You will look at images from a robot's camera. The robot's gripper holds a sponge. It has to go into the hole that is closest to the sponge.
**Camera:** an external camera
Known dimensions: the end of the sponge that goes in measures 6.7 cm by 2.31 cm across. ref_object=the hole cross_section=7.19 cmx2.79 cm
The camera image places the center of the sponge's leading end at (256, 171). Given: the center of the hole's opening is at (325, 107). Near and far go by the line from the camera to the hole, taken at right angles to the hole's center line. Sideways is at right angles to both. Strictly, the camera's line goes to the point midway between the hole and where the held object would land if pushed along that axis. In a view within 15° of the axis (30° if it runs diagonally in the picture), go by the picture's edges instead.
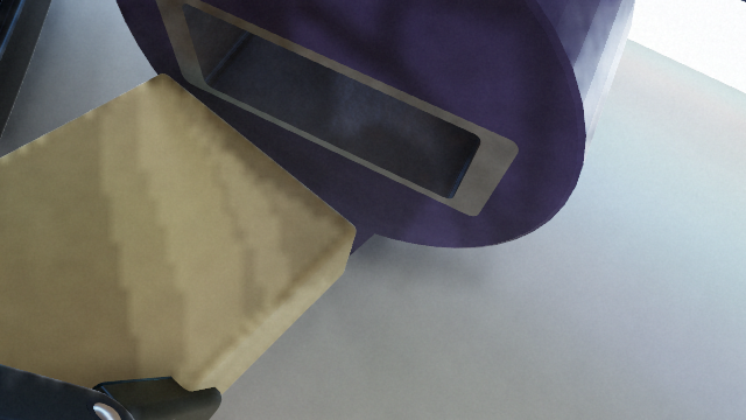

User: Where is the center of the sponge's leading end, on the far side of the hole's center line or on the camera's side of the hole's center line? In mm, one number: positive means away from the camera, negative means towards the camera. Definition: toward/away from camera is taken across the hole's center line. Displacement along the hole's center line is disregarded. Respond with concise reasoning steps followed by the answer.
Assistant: Leading end at (256, 171), hole at (325, 107)
Gap along the axis ≈ 13.2 mm
Pushed straight in, it lands at (282, 134)
Its miss has a component of 46.6 px away from the camera
Scale that way ≈ 1.96 px/mm
Offset = 46.6 / 1.96 = 23.8 mm
=> 23.8
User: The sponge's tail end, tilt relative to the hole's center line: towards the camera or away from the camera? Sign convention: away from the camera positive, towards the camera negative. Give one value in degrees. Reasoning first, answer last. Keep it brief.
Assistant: If it were straight, the sponge would be seen about 68° from end-on
It's seen about 65° from end-on
Its tail end leans 68 - 65 = 3° towards the camera, so its leading end points away from the camera
=> -3
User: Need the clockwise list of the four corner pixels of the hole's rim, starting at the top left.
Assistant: (179, 0), (483, 138), (451, 201), (205, 84)
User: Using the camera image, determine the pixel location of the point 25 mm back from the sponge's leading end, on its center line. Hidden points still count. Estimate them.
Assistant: (177, 229)
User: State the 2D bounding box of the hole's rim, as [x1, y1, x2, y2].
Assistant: [179, 0, 483, 201]
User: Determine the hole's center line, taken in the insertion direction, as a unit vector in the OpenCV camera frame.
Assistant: [0.44, -0.79, 0.43]
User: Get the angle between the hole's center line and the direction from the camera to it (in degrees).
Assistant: 58
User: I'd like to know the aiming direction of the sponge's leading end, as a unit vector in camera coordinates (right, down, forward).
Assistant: [0.62, -0.58, 0.53]
